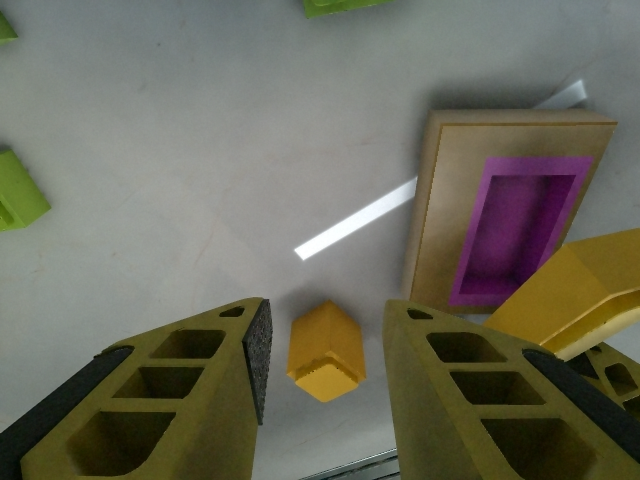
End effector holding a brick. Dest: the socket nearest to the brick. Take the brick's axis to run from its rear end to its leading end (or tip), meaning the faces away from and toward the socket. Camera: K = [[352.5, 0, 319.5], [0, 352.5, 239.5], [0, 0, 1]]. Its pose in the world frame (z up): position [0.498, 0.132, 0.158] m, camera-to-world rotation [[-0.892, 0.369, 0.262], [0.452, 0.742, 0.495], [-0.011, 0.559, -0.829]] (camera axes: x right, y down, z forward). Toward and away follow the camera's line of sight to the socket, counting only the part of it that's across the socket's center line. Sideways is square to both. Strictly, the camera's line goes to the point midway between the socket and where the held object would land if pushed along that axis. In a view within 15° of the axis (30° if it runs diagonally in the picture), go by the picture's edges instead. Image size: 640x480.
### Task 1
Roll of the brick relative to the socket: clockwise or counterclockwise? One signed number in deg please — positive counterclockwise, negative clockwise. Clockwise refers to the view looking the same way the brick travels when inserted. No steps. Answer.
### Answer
-4
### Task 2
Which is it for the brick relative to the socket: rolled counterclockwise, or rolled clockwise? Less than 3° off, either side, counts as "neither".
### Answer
clockwise
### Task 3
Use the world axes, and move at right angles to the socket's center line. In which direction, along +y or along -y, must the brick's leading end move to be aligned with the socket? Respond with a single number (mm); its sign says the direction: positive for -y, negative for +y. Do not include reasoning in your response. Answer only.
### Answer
0.4
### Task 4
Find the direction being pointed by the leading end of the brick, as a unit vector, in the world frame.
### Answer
[0.12, -0.41, -0.91]
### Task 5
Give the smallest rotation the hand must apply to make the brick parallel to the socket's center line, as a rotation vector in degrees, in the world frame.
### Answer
[24, 7, 0]
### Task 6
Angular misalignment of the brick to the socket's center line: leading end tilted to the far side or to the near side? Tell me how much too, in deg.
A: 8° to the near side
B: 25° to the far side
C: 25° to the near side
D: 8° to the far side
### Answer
C
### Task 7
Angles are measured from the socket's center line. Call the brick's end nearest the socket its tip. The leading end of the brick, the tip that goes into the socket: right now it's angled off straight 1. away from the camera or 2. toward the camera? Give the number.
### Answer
2
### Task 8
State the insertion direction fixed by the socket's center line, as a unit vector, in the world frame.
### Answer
[0.00, 0.00, -1.00]
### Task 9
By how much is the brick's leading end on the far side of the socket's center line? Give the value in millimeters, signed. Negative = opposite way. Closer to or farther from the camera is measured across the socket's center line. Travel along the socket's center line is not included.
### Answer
0.4
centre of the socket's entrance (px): x=510, y=241
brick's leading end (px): x=545, y=286
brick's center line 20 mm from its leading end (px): x=581, y=332
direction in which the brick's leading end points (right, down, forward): [-0.28, -0.76, 0.58]
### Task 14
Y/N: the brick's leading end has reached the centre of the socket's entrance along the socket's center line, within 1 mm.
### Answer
no
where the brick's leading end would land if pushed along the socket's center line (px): x=511, y=241
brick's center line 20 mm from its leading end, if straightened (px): x=575, y=324
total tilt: 25°
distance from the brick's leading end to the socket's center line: 0.4 mm
